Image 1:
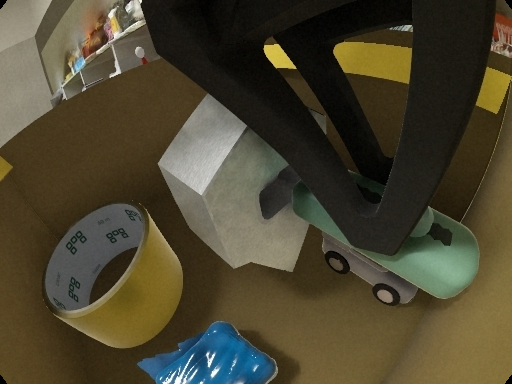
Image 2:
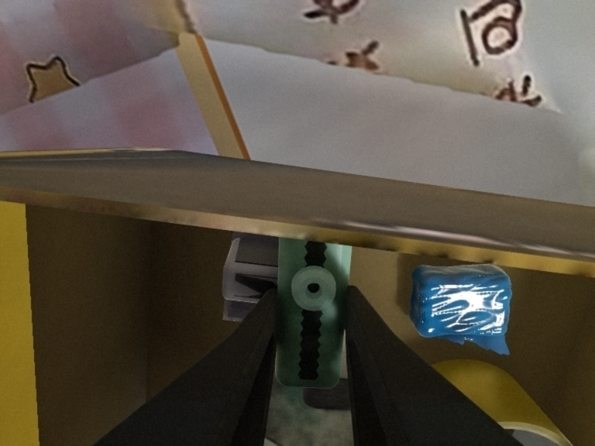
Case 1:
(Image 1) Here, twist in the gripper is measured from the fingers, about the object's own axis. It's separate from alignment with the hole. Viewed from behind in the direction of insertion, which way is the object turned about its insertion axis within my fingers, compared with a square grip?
Anticlockwise

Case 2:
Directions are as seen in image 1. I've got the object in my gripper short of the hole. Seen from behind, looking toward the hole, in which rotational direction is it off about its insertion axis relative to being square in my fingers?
Counter-clockwise

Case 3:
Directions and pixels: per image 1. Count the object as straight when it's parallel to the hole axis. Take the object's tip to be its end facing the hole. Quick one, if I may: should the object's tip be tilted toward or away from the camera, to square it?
Away

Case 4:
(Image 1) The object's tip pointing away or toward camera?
toward

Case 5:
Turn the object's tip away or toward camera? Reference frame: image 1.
away

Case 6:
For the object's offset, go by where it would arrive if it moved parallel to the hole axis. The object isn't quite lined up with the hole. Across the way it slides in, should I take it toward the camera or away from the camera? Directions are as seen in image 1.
toward

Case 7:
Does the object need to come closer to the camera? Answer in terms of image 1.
Yes.

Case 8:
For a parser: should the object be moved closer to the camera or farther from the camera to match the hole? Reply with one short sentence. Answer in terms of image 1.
It should be moved closer to the camera.

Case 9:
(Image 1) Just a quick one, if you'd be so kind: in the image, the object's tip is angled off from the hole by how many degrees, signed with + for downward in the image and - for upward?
-3°

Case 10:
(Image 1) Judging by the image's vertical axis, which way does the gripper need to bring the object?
Down

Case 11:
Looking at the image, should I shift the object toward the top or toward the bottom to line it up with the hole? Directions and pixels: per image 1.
Shift it toward the bottom of the image.
